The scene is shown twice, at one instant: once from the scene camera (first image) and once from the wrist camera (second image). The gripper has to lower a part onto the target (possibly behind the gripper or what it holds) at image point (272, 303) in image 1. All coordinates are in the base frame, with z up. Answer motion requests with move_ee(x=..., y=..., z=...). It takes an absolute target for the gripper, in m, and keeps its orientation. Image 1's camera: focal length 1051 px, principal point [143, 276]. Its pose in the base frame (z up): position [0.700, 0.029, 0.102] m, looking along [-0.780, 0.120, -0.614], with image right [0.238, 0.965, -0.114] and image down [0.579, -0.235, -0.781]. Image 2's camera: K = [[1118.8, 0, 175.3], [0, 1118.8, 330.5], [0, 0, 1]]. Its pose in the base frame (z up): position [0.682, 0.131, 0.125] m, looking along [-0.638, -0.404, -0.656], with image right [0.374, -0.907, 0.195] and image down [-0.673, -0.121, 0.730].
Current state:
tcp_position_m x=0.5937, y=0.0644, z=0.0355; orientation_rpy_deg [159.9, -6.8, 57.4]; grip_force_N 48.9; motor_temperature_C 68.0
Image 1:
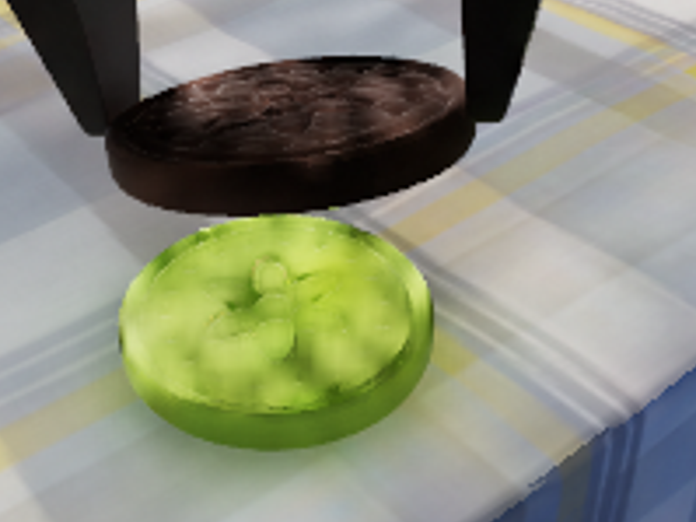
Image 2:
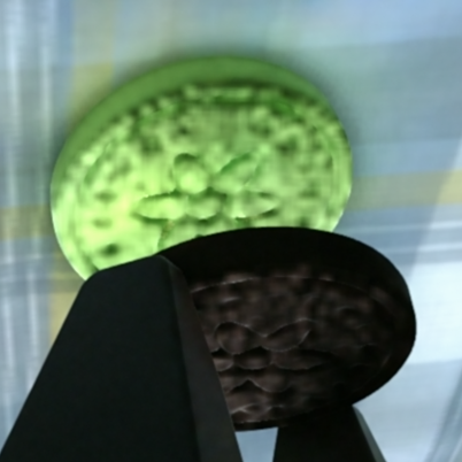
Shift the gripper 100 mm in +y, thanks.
move_ee(x=0.5937, y=0.1644, z=0.0355)
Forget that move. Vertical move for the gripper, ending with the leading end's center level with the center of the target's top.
move_ee(x=0.5937, y=0.0644, z=0.0097)
